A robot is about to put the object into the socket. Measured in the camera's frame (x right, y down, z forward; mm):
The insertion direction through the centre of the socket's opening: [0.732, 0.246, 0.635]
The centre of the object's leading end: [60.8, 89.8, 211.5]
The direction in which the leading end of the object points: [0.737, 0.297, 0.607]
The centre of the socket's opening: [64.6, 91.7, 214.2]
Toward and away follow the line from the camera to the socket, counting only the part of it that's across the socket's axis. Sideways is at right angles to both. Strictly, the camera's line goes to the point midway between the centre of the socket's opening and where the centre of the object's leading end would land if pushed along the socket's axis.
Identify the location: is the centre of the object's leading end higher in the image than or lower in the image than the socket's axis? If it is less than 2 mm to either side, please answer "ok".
ok
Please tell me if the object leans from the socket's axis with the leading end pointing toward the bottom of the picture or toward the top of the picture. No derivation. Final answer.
Down
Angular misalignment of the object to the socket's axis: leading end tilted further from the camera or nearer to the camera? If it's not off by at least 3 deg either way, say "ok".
ok
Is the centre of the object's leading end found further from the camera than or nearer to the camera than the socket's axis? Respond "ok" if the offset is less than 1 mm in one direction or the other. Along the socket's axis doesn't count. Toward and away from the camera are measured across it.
ok
